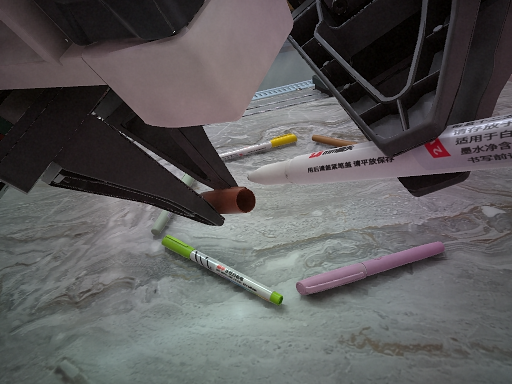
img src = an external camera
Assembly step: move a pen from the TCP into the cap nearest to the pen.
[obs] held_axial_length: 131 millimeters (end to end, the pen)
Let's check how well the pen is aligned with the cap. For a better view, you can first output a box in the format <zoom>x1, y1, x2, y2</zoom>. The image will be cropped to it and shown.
<zoom>190, 140, 300, 250</zoom>
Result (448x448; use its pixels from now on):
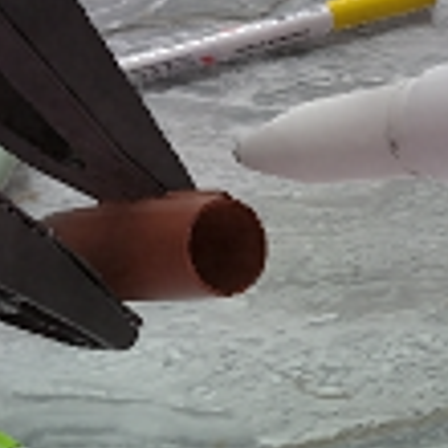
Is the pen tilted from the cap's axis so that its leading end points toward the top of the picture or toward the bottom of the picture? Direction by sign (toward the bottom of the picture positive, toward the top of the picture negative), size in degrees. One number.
0
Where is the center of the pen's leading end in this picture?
[238, 154]
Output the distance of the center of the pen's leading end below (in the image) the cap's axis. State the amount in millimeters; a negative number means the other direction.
-9.5
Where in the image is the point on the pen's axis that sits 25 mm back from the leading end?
[397, 131]
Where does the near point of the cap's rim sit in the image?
[189, 251]
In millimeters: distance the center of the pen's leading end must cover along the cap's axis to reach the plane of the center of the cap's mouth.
7.4 mm
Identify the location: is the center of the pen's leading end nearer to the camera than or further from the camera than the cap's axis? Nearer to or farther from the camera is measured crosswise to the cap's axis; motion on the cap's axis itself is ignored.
Nearer
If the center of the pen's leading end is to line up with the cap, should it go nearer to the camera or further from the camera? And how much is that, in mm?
Further, 2.3 mm
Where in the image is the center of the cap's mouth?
[227, 247]
